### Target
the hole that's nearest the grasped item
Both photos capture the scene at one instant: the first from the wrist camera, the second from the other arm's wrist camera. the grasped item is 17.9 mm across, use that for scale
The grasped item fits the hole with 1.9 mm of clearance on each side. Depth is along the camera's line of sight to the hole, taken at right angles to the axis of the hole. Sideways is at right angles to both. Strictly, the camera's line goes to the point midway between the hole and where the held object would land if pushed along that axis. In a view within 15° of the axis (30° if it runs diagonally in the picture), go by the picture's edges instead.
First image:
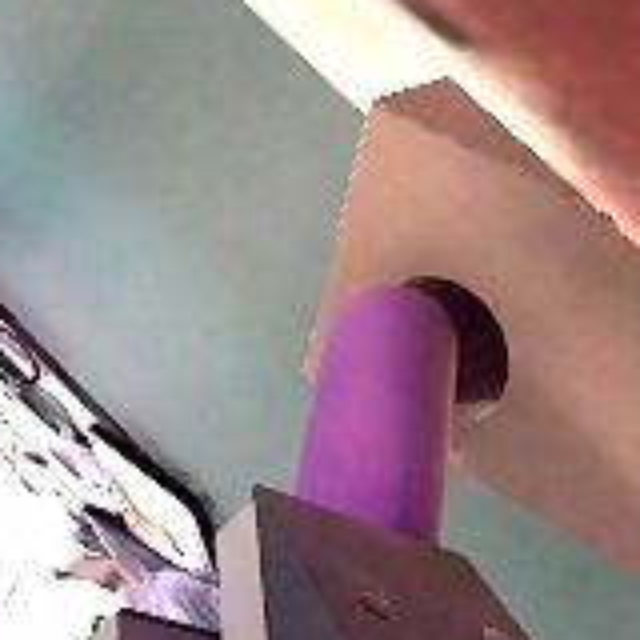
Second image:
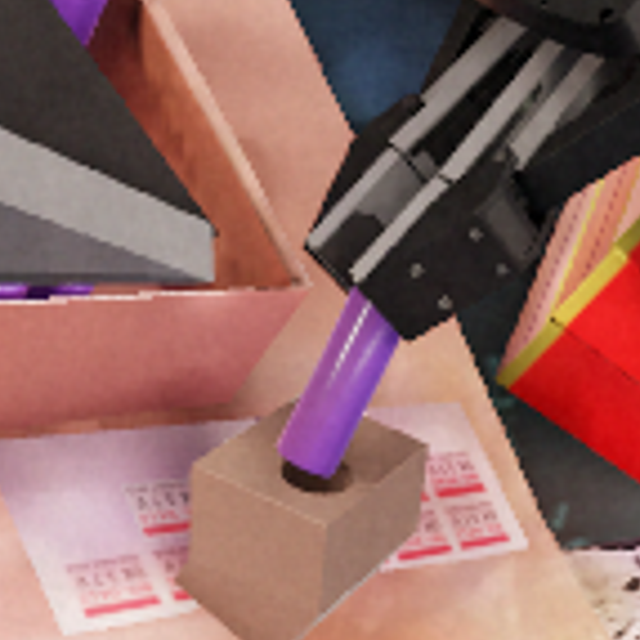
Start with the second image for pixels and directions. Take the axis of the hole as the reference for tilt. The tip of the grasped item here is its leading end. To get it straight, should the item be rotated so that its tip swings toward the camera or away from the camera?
Away from the camera

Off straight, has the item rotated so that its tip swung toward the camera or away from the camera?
Toward the camera

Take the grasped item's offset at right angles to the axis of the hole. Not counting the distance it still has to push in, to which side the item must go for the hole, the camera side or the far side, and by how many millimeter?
To the far side, 3.4 mm.

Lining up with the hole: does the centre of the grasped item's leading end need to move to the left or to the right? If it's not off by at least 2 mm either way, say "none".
Right

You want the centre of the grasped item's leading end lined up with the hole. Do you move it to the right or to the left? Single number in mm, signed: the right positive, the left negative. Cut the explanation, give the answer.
4.2

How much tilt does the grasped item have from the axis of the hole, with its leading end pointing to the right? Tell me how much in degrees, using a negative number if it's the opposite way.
-20.4

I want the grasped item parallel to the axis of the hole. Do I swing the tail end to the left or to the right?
Left

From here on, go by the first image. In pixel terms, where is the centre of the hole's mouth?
(439, 351)

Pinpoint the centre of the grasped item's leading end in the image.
(392, 335)

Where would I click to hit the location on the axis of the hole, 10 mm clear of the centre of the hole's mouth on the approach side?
(402, 376)

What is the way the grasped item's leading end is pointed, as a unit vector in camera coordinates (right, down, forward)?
[0.14, -0.64, 0.76]

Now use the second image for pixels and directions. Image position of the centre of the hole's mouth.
(318, 473)

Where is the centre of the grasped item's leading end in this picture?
(304, 463)

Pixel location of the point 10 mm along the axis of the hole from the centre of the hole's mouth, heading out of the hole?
(320, 446)

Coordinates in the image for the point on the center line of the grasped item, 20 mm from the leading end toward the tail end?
(333, 404)

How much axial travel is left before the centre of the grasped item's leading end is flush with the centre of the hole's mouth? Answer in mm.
5.4 mm

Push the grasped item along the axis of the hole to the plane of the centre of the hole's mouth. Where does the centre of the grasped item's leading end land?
(303, 478)

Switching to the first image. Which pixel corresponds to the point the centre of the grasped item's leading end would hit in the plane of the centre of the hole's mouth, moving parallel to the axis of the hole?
(413, 323)
